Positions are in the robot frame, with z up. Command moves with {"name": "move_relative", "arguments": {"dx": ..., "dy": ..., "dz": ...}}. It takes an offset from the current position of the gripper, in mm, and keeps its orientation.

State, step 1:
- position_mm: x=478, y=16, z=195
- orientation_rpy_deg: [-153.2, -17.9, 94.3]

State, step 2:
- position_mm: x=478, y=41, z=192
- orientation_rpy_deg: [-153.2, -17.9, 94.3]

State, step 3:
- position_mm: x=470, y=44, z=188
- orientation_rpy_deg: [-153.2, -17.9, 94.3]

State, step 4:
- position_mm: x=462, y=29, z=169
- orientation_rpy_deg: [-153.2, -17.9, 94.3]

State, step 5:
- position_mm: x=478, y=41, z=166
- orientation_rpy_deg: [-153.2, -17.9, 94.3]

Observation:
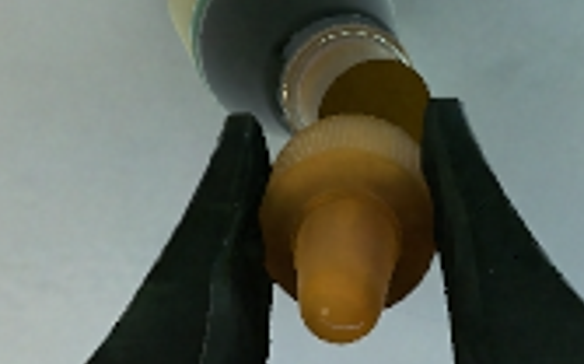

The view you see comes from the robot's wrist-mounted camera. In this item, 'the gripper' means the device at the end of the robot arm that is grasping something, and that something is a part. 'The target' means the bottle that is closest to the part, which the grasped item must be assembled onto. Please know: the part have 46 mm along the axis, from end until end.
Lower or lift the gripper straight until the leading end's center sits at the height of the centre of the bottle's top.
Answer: {"name": "move_relative", "arguments": {"dx": 0, "dy": 0, "dz": -20}}
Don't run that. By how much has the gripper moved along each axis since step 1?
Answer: x=0, y=25, z=-29
